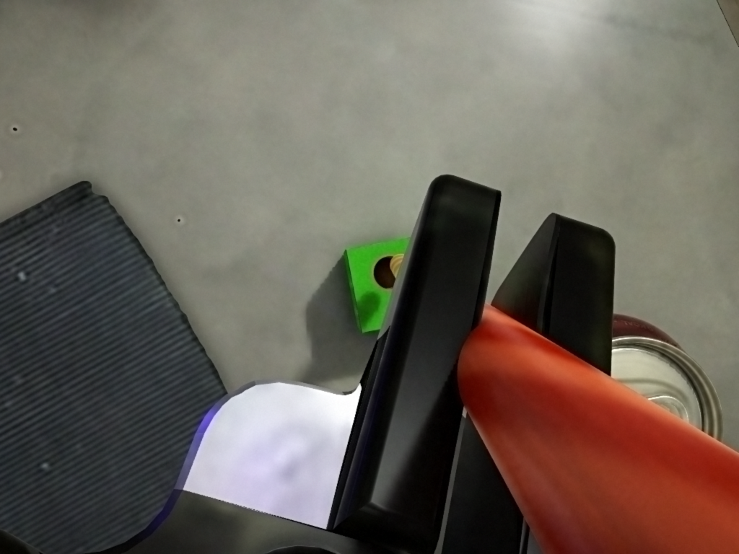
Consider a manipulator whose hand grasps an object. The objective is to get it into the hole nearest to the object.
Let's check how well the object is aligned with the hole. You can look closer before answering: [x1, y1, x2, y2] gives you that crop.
[330, 200, 430, 300]
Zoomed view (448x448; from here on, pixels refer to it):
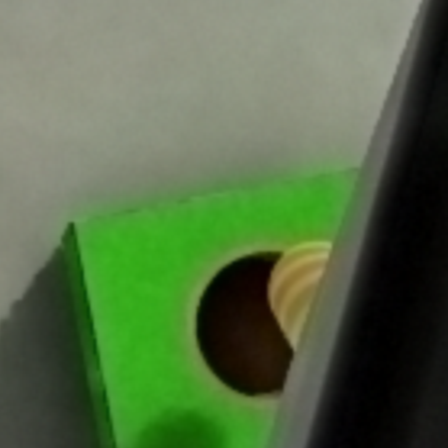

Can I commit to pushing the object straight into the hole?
No. Swing the object's back end 4 degrees to the right and 4 degrees toward the top of the picture, pivoting on its leading end. Shift the object 2 mm to the left and 3 mm toward the bottom of the picture. Then push it straight in.

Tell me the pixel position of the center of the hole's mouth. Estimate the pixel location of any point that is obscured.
(269, 325)

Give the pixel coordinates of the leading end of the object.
(318, 290)

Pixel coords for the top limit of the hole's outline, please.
(269, 251)

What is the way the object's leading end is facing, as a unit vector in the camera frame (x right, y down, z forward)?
[0.00, -0.07, 1.00]

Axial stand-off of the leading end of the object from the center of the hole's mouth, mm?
Hard to tell from nearly end-on: about 14 to 40 mm. A look from the side would settle it.

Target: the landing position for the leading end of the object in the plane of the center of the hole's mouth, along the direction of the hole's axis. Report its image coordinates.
(291, 295)
